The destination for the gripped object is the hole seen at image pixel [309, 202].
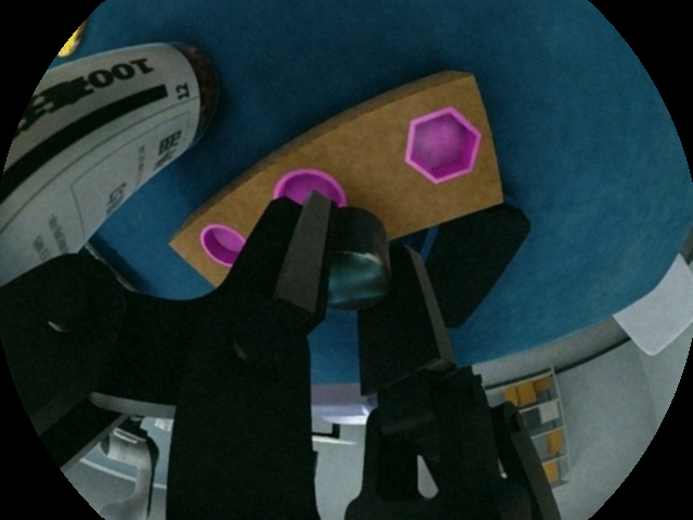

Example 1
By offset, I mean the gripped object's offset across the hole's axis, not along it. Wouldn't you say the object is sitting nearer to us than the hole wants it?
Yes
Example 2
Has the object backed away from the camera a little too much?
No
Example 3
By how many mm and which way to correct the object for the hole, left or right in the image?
16 mm left
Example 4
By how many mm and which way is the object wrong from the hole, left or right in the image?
16 mm right
